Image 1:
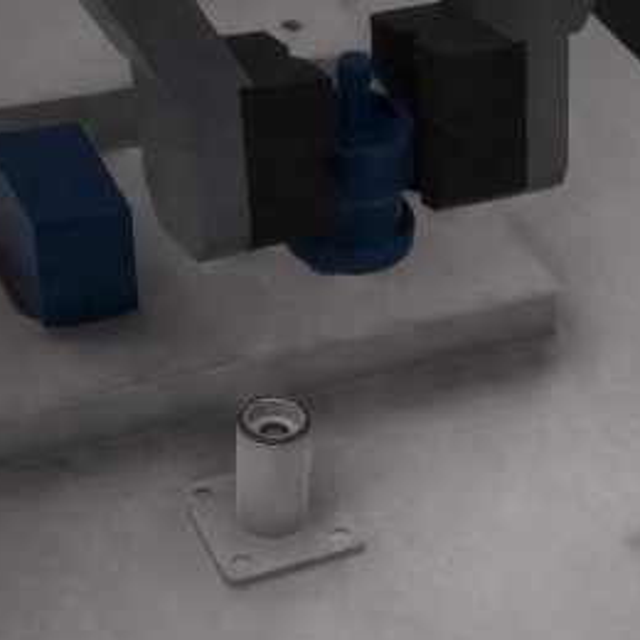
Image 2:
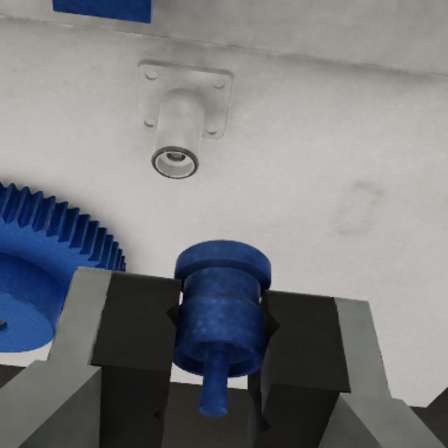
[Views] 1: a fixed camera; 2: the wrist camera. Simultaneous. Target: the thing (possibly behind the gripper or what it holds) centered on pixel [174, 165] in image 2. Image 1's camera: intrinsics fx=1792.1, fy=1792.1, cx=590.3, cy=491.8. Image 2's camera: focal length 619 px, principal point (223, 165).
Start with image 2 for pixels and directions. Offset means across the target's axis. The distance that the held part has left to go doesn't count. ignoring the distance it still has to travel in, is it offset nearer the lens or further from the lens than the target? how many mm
nearer the lens, 2 mm

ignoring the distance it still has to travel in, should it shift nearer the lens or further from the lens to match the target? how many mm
further from the lens, 2 mm

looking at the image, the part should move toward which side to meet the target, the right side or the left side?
the left side

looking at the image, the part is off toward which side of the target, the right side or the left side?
the right side
